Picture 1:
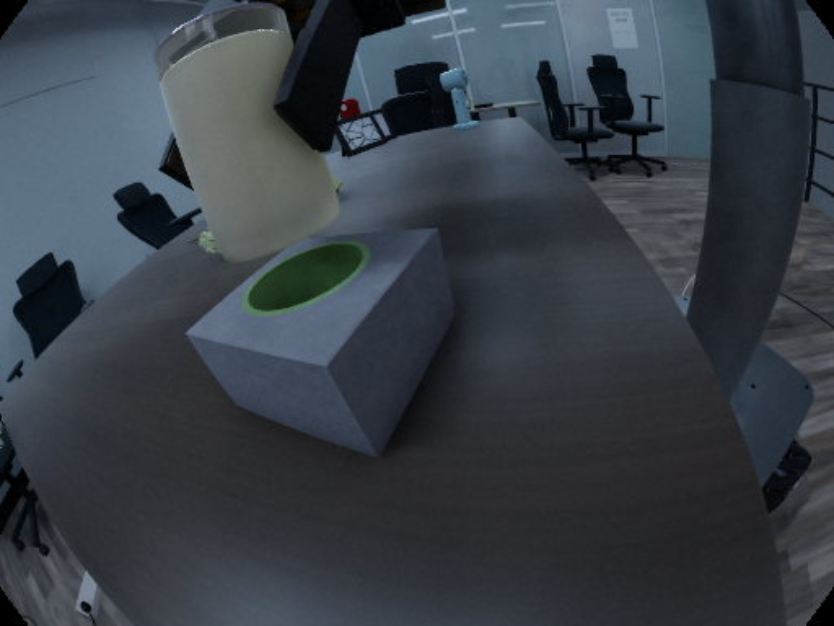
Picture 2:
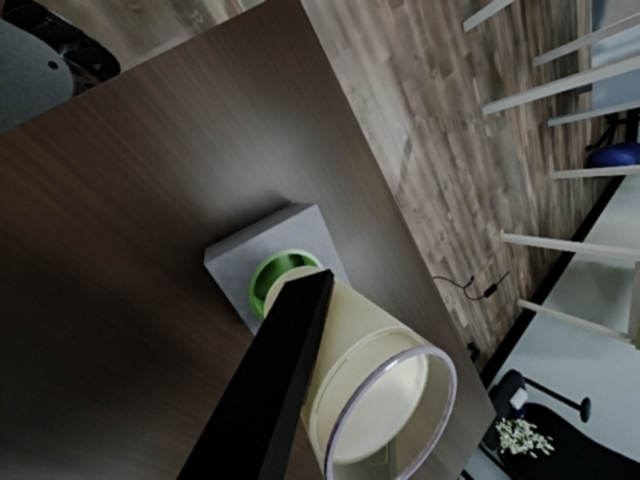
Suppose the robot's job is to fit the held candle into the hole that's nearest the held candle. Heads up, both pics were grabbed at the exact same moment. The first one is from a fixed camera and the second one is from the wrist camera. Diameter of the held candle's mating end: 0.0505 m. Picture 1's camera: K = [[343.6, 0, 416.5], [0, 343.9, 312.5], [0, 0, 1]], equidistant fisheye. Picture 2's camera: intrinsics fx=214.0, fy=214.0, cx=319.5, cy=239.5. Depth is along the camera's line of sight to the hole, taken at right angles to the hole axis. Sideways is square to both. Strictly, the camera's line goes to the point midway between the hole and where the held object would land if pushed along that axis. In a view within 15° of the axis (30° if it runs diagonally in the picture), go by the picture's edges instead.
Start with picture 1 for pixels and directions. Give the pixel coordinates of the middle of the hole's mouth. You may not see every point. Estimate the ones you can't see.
(303, 273)
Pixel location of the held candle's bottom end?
(281, 233)
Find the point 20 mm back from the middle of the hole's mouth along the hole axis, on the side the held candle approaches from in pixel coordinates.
(285, 229)
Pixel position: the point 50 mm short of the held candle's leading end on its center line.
(240, 113)
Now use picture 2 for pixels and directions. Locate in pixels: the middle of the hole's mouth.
(290, 288)
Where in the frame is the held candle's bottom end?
(302, 302)
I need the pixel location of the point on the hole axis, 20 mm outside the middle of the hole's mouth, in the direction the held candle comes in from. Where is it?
(300, 300)
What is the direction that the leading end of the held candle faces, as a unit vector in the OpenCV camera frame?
[-0.43, -0.19, 0.89]
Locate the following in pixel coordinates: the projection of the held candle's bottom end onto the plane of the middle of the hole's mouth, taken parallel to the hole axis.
(292, 290)
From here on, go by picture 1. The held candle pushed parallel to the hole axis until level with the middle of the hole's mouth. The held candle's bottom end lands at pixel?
(299, 274)
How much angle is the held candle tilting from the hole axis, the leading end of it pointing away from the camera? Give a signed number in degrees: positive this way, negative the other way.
-1
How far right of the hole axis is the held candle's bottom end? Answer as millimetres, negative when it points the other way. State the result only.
-1.9
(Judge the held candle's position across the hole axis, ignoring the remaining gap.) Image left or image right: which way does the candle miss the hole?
Image left
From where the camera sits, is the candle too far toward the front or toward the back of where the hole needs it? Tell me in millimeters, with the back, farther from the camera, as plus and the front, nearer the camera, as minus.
+1.5 mm
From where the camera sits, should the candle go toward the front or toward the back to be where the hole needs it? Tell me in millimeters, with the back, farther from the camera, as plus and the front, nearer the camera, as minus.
-1.5 mm
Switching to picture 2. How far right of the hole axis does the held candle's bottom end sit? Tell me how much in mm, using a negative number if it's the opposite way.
1.5
